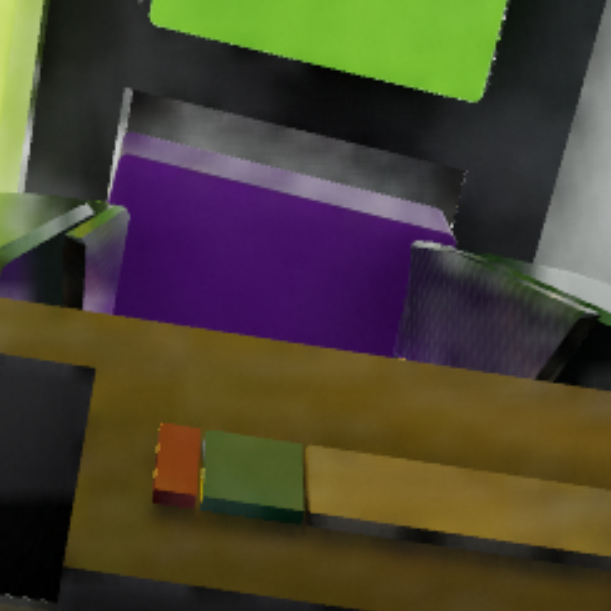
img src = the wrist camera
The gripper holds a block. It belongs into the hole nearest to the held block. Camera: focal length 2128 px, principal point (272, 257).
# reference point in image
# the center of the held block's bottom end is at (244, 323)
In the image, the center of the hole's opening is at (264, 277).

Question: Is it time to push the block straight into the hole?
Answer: Not yet. Tilt the block's tail end 6 degrees left and 18 degrees away from the camera, pivoting on its leading end. Twist it 3 degrees counterclockwise, as seen from its tail end. Then slide it straight in.

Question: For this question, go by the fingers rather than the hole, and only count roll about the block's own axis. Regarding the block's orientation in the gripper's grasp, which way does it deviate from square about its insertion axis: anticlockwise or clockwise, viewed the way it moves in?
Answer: Clockwise

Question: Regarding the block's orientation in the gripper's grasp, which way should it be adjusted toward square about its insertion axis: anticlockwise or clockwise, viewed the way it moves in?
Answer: Anticlockwise

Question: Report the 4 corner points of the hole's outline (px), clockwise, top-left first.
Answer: (123, 86), (468, 169), (395, 456), (77, 376)

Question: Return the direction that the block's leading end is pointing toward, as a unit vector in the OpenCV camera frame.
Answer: [-0.03, -0.23, 0.97]

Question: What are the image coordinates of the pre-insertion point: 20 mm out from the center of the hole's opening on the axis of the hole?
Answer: (218, 398)

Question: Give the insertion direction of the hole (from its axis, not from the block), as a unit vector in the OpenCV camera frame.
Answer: [0.18, -0.47, 0.87]

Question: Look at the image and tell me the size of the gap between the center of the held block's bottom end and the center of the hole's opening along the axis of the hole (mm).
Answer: 9 mm
